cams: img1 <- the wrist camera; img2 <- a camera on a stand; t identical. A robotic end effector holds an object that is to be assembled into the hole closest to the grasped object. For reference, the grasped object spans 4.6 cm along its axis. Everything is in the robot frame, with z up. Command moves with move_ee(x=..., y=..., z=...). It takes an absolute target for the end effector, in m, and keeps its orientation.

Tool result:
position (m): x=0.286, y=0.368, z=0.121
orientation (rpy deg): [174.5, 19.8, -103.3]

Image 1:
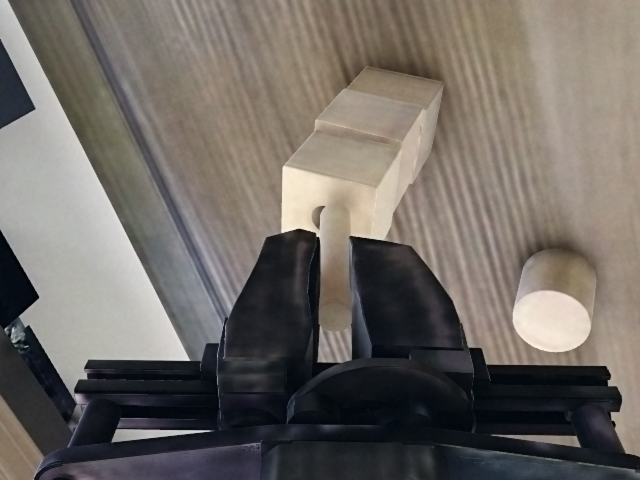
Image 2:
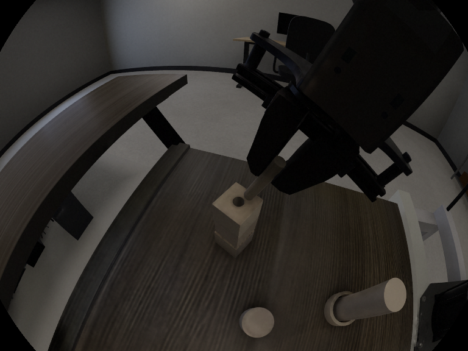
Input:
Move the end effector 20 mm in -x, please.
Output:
move_ee(x=0.266, y=0.368, z=0.121)

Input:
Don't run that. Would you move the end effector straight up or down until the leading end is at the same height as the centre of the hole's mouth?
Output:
move_ee(x=0.286, y=0.368, z=0.115)
